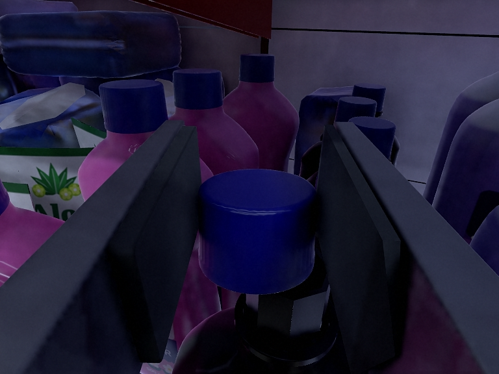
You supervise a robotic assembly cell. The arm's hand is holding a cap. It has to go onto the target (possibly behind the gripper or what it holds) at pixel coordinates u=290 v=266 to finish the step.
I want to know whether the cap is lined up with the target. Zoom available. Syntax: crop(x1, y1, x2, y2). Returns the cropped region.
crop(110, 74, 410, 374)
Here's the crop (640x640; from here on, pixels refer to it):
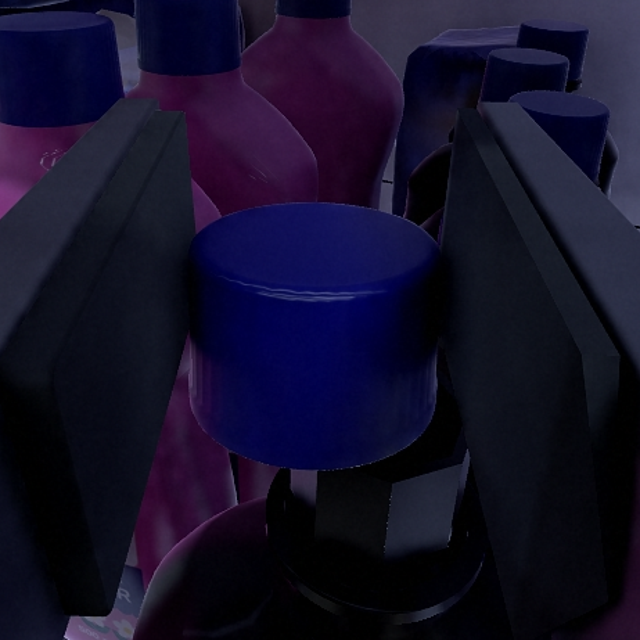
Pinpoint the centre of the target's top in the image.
(385,409)
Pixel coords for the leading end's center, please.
(312,389)
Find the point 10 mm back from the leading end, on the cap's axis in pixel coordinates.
(313,313)
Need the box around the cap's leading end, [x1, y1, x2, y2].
[190, 330, 435, 472]
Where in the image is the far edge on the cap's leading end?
(322,330)
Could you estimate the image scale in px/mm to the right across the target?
8.1
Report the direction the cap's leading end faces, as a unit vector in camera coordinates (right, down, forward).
[-0.01, 0.93, 0.37]
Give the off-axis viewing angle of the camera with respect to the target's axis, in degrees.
49
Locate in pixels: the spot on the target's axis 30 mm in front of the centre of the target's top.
(407,189)
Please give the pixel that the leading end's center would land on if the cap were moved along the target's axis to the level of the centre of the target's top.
(310,424)
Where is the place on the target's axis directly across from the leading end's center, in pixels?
(388,375)
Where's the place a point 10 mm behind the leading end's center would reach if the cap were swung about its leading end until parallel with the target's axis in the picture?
(314,318)
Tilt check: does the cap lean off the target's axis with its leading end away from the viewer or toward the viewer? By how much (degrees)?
6° toward
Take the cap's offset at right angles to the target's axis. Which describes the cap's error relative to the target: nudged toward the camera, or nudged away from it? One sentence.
It's nudged toward the camera.
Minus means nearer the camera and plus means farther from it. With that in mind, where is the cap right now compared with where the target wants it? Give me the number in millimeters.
-3.9 mm
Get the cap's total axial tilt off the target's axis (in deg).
6
